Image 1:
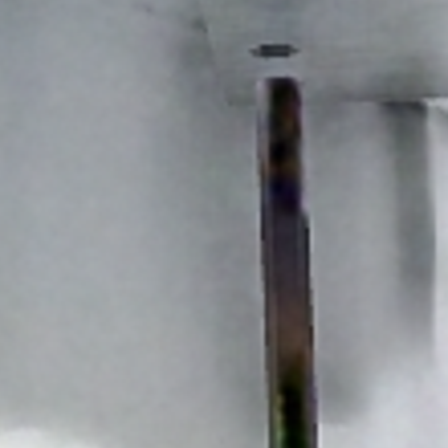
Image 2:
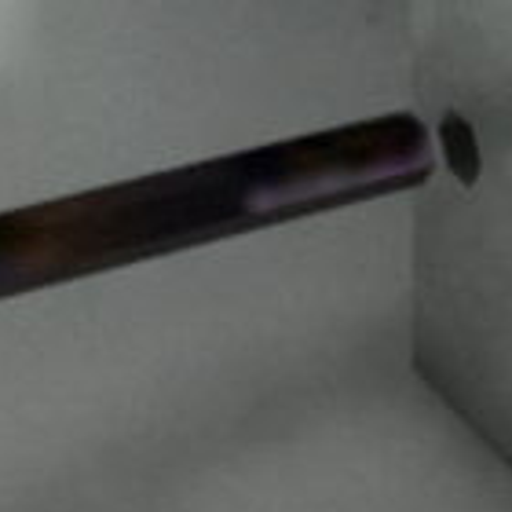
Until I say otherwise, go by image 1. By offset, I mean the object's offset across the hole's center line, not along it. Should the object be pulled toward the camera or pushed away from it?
pushed
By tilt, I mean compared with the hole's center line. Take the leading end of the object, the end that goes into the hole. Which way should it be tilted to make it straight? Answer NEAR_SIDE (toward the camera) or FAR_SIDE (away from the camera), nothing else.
NEAR_SIDE
